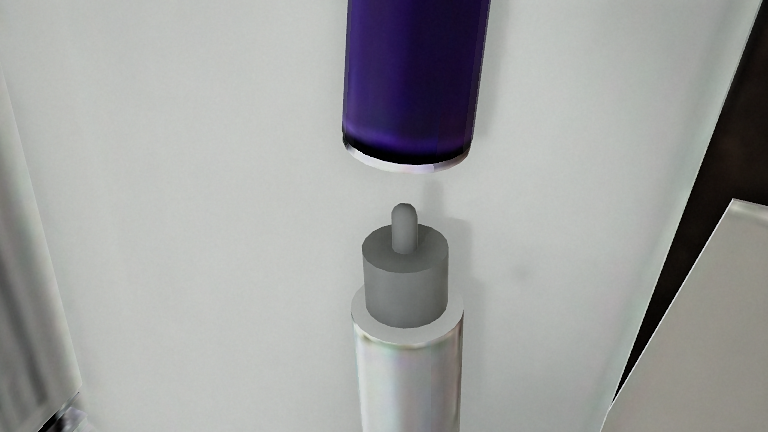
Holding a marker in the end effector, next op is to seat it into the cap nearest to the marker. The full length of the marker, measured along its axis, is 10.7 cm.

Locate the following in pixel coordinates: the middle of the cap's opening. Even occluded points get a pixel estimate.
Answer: (406, 140)

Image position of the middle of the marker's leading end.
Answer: (403, 204)

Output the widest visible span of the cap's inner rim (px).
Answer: 107

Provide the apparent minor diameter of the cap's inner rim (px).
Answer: 52

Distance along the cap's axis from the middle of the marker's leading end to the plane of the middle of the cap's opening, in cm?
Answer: 0.66 cm

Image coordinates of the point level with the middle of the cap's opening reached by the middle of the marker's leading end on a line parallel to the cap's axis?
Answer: (409, 149)

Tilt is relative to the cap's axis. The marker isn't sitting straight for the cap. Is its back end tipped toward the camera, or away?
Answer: Toward

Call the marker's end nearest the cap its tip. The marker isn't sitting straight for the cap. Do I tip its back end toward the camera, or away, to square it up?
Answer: Away

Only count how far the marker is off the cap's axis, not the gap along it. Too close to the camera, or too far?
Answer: Too close.

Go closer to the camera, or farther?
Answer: Farther.

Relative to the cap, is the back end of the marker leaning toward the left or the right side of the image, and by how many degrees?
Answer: Toward the right side, 6 degrees

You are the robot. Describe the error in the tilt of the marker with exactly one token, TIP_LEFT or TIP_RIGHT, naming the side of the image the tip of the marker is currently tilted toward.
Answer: TIP_LEFT
